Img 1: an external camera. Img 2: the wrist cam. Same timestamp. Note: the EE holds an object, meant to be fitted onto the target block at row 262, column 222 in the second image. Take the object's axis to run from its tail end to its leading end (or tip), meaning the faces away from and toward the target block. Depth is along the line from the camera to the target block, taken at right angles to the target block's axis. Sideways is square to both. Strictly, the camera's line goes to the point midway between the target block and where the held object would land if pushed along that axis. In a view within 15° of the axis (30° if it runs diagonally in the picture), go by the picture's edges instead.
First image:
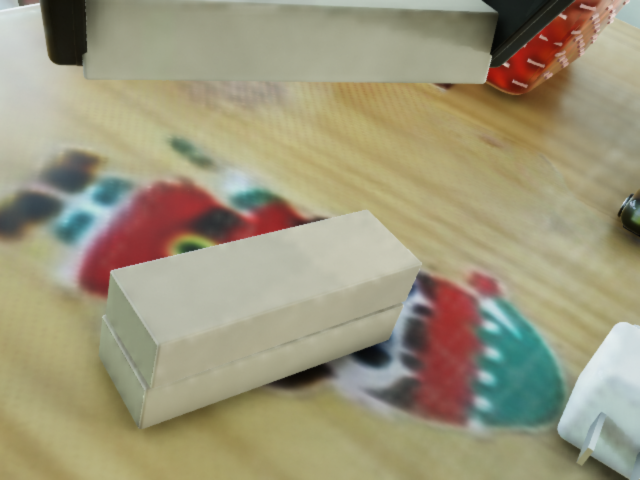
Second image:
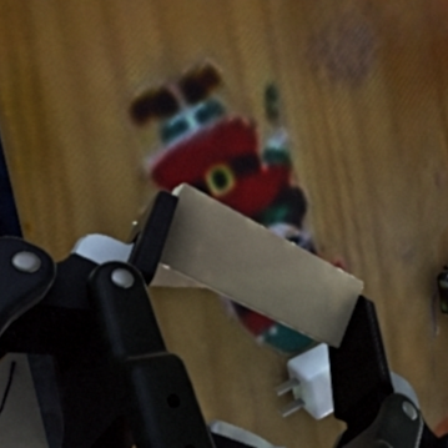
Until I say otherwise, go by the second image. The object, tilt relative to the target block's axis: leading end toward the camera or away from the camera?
away
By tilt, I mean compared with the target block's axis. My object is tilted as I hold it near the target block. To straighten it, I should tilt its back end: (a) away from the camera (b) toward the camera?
a
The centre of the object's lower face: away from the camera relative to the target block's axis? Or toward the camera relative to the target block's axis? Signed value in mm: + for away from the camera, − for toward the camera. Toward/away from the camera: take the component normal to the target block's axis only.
-10
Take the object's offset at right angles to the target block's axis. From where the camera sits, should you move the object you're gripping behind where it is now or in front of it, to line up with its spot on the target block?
Behind
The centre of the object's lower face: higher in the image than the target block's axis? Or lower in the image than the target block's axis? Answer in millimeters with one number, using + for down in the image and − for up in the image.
-3
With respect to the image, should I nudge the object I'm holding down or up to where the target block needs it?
down
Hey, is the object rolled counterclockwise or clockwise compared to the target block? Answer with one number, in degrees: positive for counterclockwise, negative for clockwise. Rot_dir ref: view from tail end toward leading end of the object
-21.7
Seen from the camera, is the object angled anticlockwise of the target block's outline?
No
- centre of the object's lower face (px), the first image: (285, 58)
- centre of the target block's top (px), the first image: (280, 265)
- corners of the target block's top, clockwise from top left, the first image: (107, 268), (367, 207), (425, 263), (158, 347)
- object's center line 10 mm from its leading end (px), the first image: (290, 6)
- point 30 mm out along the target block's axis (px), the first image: (310, 161)
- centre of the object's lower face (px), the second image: (251, 268)
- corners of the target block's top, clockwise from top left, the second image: (143, 228), (296, 242), (289, 291), (134, 286)
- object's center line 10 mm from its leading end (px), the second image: (261, 269)
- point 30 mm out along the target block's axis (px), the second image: (247, 275)
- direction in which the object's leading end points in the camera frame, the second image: [-0.44, 0.14, 0.89]
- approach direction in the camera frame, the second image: [-0.48, -0.01, 0.88]
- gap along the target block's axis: 52 mm
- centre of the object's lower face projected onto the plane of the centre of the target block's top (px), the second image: (207, 247)
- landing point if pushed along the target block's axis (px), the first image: (237, 256)
